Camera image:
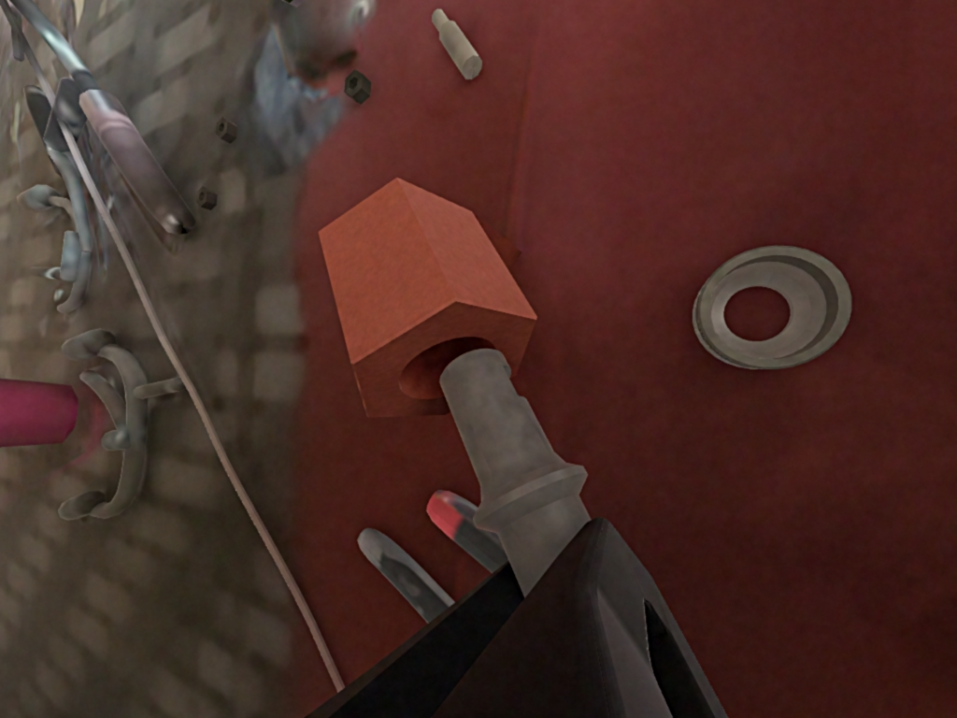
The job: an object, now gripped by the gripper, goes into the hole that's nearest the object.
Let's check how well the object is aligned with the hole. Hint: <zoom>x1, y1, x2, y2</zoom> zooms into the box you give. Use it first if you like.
<zoom>340, 210, 650, 520</zoom>
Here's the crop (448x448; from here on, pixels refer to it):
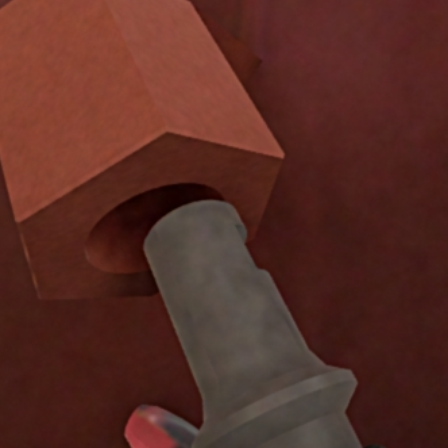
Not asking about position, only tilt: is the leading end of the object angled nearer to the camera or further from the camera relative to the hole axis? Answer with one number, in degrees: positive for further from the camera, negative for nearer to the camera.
-0.5
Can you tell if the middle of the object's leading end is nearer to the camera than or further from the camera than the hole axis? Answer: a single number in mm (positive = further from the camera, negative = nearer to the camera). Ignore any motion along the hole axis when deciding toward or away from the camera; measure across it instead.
-0.5
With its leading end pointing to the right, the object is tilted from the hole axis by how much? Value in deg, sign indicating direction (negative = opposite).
-0.3
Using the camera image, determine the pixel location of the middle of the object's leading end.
(188, 227)
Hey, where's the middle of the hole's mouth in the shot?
(157, 231)
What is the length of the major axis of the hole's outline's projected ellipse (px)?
150 px
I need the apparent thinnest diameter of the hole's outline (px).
75 px
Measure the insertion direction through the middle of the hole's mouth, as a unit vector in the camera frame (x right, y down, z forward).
[-0.37, -0.78, 0.50]
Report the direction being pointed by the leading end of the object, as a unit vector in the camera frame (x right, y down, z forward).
[-0.38, -0.79, 0.49]
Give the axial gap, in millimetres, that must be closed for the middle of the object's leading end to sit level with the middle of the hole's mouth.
1.9 mm
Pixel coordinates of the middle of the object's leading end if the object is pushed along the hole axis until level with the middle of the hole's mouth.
(184, 218)
